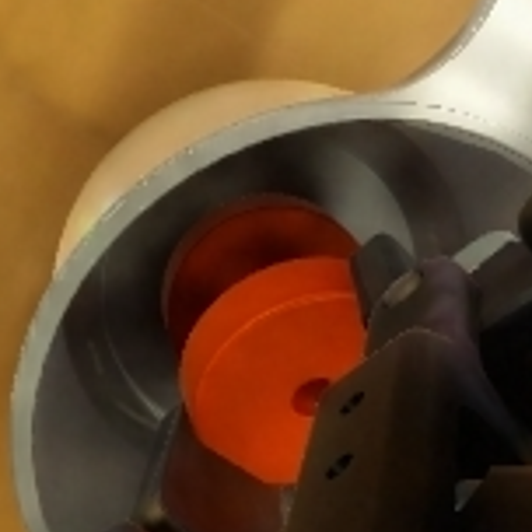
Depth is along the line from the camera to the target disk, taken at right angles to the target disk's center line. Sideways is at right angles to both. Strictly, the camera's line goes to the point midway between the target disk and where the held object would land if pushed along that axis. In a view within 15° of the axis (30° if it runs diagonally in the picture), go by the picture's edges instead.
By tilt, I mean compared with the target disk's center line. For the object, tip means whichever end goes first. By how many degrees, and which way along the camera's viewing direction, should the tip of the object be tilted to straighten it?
16° away from the camera

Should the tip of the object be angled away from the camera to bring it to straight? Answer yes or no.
yes
